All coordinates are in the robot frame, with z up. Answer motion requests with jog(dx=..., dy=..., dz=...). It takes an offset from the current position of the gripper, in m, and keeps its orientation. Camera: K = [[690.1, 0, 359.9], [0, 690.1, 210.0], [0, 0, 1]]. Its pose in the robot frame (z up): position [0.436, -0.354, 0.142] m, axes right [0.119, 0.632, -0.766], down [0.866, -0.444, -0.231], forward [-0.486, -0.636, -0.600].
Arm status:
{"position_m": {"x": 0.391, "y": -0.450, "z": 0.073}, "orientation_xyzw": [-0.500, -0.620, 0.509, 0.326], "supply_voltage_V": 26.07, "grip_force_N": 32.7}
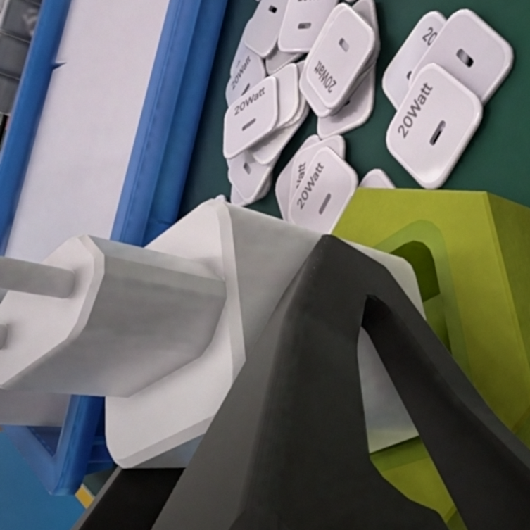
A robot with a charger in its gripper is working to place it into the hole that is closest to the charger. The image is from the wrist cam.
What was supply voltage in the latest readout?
26.07 V

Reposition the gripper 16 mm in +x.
jog(dx=0.016, dy=0.000, dz=0.000)
